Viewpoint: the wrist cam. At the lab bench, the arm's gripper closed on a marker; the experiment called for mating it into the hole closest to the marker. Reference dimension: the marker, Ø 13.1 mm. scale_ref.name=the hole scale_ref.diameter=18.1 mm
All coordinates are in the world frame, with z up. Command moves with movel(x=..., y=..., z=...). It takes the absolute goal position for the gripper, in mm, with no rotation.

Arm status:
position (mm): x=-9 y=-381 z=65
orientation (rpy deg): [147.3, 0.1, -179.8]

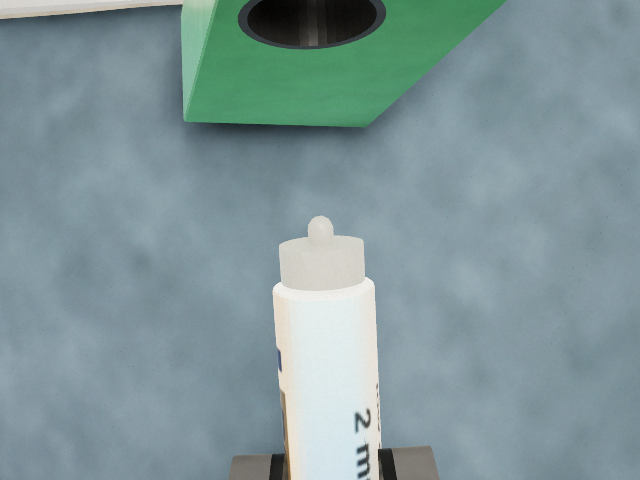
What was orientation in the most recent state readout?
[147.3, 0.1, -179.8]
